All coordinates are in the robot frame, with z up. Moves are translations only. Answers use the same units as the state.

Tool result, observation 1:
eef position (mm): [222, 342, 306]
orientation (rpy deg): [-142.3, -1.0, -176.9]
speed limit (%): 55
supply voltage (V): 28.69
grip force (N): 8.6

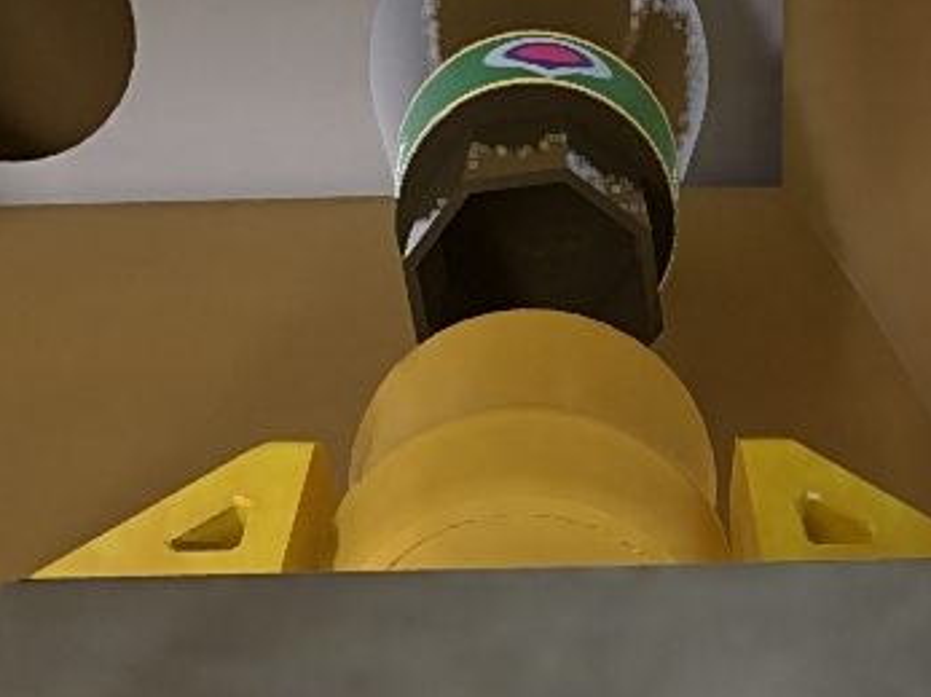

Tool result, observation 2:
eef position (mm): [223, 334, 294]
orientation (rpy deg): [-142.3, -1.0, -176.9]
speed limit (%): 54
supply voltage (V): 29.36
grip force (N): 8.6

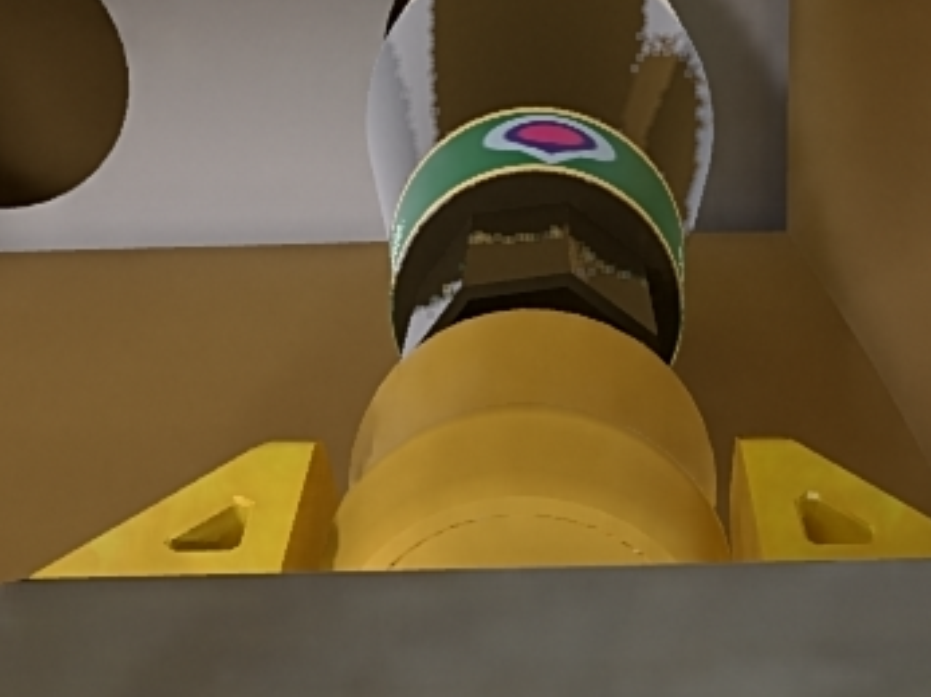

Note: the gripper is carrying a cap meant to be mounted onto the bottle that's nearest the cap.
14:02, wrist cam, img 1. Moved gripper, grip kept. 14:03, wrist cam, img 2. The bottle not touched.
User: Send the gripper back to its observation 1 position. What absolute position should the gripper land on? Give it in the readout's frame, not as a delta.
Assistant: [222, 342, 306]

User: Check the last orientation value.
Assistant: [-142.3, -1.0, -176.9]
